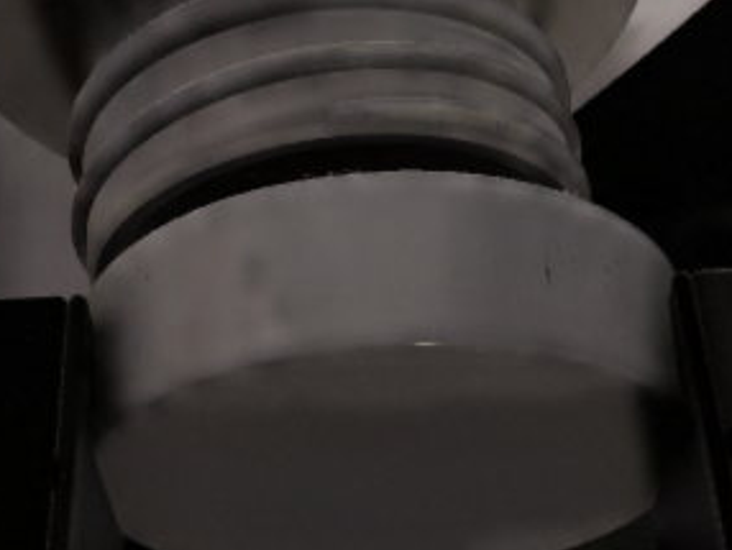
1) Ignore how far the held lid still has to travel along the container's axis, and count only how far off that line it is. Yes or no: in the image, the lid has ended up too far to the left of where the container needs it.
No
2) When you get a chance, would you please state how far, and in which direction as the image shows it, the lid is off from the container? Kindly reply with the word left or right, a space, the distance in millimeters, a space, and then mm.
right 2 mm
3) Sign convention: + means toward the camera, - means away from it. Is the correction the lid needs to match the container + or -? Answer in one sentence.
The correction is -.
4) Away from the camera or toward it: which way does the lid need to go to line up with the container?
away
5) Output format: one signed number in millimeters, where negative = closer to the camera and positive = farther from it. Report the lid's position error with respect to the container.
-2
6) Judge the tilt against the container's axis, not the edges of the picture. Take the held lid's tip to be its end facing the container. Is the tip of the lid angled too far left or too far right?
Too far right
